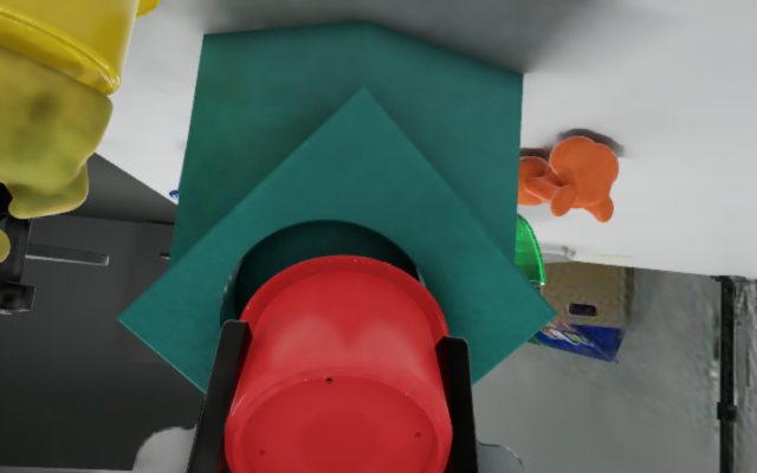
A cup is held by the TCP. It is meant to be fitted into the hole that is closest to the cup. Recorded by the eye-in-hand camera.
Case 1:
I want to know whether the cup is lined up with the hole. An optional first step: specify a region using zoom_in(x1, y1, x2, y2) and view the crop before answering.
zoom_in(150, 33, 590, 473)
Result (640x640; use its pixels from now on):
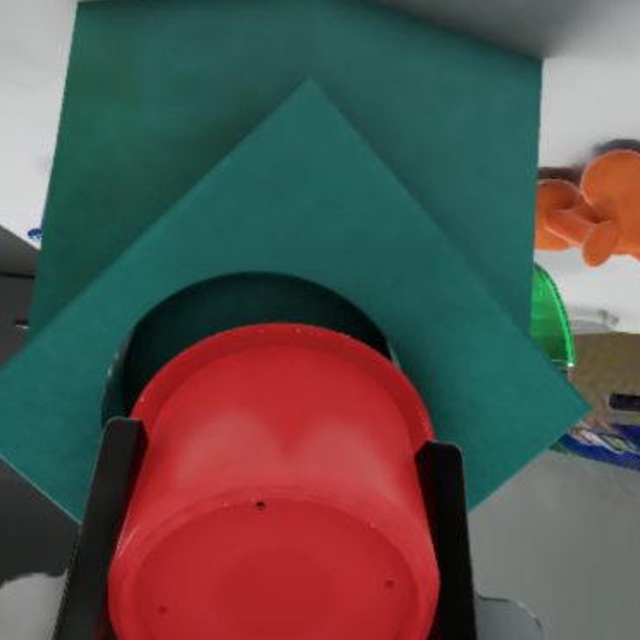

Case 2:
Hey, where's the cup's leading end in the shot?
(281, 458)

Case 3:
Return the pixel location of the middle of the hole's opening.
(257, 421)

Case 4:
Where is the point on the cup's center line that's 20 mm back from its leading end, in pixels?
(279, 518)

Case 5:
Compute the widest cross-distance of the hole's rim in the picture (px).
307

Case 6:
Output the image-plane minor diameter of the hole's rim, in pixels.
282

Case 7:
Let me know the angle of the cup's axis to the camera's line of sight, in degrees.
36

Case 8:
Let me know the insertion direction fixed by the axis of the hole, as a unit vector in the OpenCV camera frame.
[-0.08, -0.23, 0.97]

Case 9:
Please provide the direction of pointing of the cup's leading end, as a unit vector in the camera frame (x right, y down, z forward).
[-0.05, -0.37, 0.93]

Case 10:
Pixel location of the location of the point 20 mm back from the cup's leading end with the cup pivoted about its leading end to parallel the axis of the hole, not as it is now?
(281, 505)

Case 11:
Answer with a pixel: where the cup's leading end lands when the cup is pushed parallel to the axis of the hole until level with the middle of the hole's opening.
(281, 439)

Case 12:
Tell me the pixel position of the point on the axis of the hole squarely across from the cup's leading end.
(256, 438)

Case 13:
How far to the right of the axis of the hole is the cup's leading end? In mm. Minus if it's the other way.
6.0

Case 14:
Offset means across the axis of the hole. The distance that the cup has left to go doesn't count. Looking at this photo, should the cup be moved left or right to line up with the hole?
It should be moved left.

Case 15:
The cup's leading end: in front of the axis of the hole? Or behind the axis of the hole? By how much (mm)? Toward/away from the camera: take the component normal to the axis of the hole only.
4.8 mm behind

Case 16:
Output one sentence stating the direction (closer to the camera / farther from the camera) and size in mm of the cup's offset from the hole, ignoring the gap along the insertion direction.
The cup is 4.8 mm farther from the camera.

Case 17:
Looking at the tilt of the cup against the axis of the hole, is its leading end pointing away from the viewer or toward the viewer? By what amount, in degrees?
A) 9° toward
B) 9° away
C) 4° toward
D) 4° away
A

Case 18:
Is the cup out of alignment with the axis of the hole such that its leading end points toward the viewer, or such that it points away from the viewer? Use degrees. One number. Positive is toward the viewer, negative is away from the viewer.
9

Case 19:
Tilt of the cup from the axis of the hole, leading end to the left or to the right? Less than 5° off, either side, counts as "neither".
neither

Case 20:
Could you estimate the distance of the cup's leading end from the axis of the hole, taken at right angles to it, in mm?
7.6
